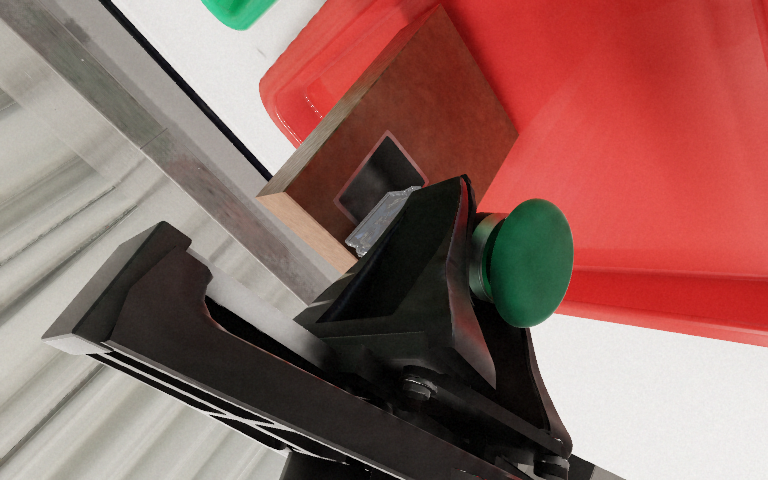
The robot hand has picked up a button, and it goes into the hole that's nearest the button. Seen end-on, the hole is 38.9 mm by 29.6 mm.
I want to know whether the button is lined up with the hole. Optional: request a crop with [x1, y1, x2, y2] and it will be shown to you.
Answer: [290, 80, 590, 380]
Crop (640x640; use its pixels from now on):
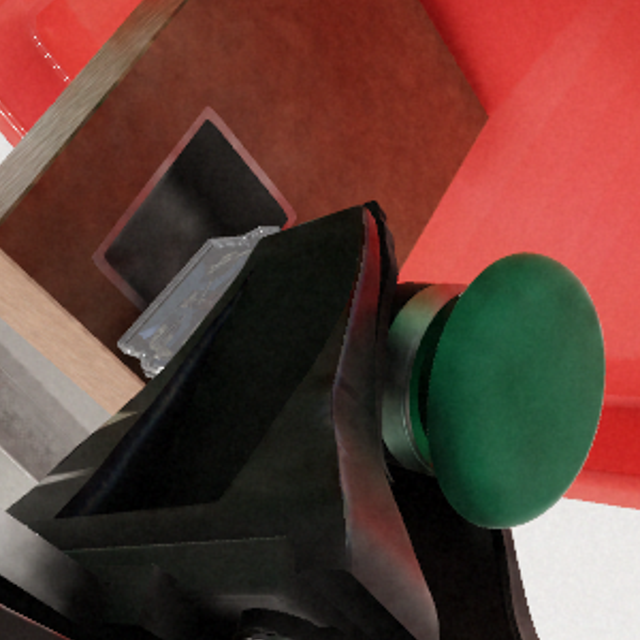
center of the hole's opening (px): [203, 235]
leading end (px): [201, 339]
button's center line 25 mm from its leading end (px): [286, 352]
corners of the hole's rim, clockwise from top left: [208, 116], [290, 217], [198, 354], [101, 256]
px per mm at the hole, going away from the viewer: 3.9
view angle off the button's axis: 38 degrees
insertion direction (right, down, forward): [-0.59, -0.02, 0.81]
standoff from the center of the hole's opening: 1.6 mm
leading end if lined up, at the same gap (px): [208, 234]
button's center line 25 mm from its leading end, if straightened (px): [284, 342]
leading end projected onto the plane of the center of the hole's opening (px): [197, 339]
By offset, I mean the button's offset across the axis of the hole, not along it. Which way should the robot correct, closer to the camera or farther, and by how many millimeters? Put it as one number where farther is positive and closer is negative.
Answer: +2.8 mm
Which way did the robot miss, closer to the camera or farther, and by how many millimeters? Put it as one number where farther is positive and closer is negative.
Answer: -2.8 mm
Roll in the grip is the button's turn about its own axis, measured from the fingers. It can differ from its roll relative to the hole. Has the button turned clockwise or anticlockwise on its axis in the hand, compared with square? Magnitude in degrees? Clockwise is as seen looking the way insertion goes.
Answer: clockwise, 7 degrees
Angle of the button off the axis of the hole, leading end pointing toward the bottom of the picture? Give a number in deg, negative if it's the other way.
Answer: -4
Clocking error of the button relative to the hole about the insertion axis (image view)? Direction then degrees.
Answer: CW 5 deg
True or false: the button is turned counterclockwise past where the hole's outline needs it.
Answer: False
